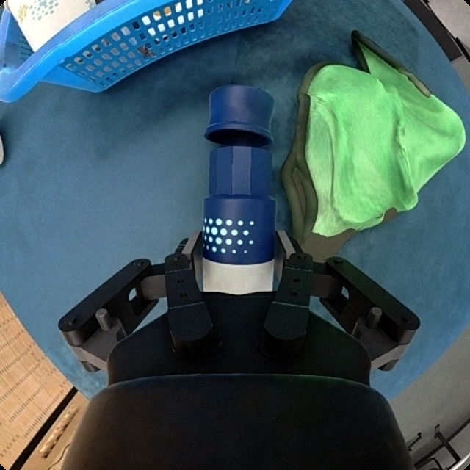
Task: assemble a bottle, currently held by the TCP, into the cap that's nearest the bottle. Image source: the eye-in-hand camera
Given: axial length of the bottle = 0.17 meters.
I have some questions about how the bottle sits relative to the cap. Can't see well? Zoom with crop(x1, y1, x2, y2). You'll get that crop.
crop(130, 40, 350, 260)
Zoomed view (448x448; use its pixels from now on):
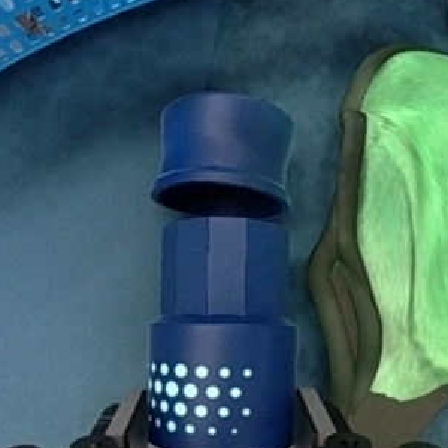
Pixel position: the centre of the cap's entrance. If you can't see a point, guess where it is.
[220, 203]
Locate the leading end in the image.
[225, 231]
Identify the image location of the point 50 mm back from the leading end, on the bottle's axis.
[222, 381]
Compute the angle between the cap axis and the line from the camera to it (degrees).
74.2 deg
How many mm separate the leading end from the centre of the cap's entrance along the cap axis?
10.8 mm
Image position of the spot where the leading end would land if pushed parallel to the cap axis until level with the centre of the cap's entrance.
[228, 200]
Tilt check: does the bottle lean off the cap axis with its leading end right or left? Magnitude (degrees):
Left, 4.3 deg
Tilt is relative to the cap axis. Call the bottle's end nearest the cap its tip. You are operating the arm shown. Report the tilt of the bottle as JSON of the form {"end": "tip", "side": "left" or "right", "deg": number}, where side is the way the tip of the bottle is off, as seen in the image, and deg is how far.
{"end": "tip", "side": "left", "deg": 4.3}
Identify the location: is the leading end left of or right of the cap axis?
Right
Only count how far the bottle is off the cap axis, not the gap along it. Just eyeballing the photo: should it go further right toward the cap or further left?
It should go further left.
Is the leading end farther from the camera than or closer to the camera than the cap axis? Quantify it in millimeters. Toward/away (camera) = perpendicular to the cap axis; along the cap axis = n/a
Closer, 5.3 mm
